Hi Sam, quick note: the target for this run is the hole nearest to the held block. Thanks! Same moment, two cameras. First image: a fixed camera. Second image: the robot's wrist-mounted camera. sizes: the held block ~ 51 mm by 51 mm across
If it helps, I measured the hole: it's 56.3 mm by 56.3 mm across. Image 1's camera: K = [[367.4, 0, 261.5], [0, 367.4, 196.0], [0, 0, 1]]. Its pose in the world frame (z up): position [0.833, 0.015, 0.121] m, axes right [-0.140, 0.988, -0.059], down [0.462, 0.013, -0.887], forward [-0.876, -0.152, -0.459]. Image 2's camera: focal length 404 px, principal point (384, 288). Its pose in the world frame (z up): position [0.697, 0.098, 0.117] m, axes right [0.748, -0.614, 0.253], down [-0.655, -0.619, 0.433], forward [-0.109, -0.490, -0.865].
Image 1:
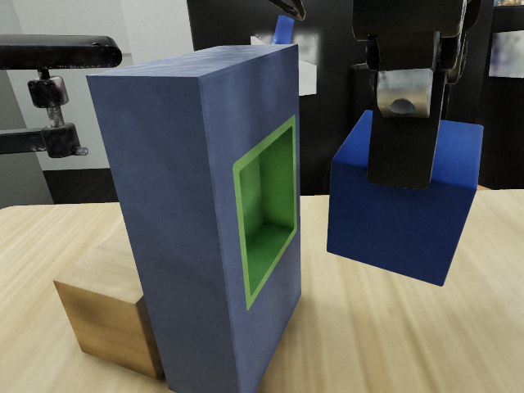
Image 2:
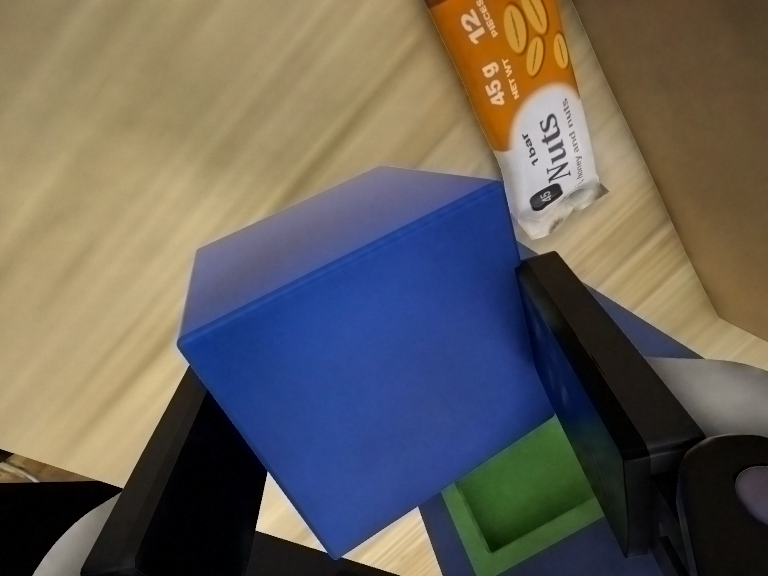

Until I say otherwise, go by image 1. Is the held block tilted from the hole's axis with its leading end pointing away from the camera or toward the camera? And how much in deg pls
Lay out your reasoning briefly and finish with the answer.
If it were straight, the held block would be seen about 81° from end-on
It's seen about 78° from end-on
Its back end leans 81 - 78 = 3° toward the camera, so its leading end points away from the camera
=> 3 degrees away

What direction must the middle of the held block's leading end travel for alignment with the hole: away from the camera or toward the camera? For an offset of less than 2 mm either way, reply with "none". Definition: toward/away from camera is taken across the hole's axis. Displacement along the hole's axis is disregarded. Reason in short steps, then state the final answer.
Image 1: leading end at (345, 179), hole at (272, 206)
Image 2: leading end at (400, 409), hole at (528, 407)
Let g be the gap along the axis, d the offset away from image 1's camera, and s the offset downward in image 1
s ≈ -16.3 mm
In image 1 it looks 32.7 mm out along the axis: 0.94 g + 0.34 d + 0.02 s = 32.7
In image 2 it looks -29.0 mm across the axis (right is positive): -0.98 d + 0.19 s = -29.0
Solving: g = 25.6 mm, d = 26.4 mm
=> toward

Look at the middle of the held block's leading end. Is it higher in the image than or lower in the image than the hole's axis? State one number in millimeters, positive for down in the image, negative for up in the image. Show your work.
Leading end at (345, 179), hole at (272, 206)
Gap along the axis ≈ 25.5 mm
Pushed straight in, it lands at (295, 173)
Its miss has a component of 34.5 px up in the image
Scale that way ≈ 2.12 px/mm
Offset = 34.5 / 2.12 = 16.3 mm
=> -16.3

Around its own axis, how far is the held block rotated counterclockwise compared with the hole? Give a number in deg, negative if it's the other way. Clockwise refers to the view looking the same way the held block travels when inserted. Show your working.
Across its leading end, its midline runs from (342, 220) to (349, 131)
Matched to the hole, that would run from (340, 224) to (352, 128)
So it's rolled about 9° counterclockwise
=> 9

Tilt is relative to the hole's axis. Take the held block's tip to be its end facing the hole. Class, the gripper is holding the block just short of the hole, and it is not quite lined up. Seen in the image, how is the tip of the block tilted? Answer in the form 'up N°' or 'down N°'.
up 6°

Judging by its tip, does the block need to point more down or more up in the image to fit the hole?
down
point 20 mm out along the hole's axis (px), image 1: (317, 212)
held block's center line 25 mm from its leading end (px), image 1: (400, 191)
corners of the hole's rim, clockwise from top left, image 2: (410, 389), (554, 312), (708, 434), (487, 555)
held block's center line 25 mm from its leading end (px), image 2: (363, 329)
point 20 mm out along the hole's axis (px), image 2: (511, 359)
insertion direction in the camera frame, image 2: [0.40, 0.77, 0.50]
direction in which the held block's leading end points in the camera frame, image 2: [0.34, 0.83, 0.44]
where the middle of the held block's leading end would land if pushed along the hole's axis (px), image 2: (435, 465)

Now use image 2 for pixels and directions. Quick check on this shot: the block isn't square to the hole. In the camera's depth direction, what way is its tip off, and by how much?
Toward the camera, 4°

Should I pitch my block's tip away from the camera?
Yes.
